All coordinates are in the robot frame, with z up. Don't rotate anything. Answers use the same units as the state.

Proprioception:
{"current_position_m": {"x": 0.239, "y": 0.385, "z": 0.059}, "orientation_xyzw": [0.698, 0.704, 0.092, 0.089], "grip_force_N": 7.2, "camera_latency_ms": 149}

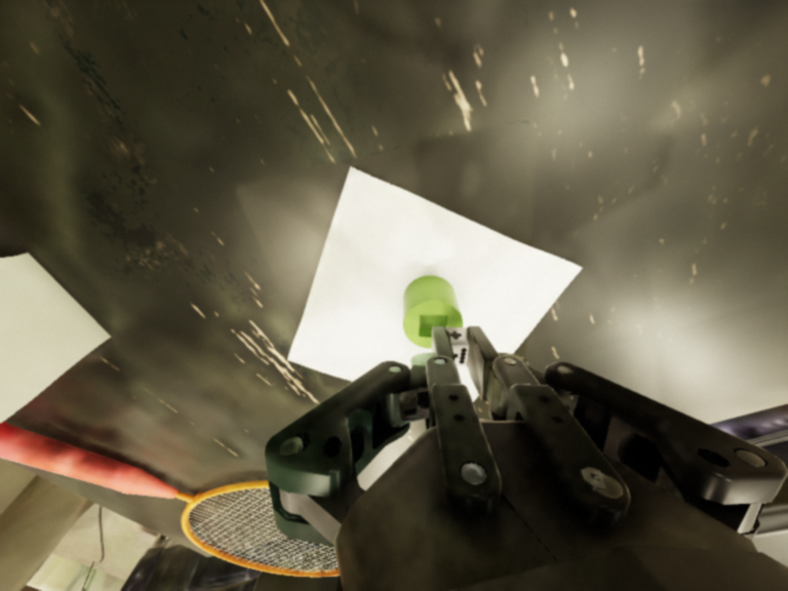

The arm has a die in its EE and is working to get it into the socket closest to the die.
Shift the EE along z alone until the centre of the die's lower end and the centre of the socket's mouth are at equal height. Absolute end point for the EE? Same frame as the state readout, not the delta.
{"x": 0.239, "y": 0.385, "z": 0.045}

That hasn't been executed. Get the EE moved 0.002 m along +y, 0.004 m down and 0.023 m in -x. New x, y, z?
{"x": 0.216, "y": 0.387, "z": 0.055}

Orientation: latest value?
[0.698, 0.704, 0.092, 0.089]
